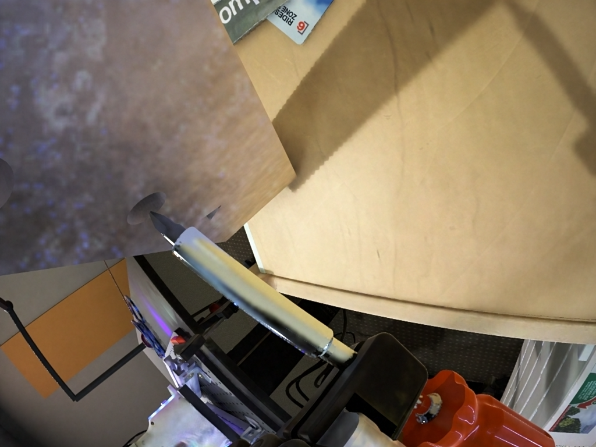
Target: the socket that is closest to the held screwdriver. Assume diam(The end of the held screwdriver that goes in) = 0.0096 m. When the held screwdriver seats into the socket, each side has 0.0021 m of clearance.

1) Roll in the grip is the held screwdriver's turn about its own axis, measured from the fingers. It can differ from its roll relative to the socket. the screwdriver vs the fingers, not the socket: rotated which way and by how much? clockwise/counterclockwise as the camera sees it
counterclockwise, 34.4°
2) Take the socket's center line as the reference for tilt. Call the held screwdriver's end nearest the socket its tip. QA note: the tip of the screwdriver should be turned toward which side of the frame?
Right
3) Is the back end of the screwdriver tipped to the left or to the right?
right
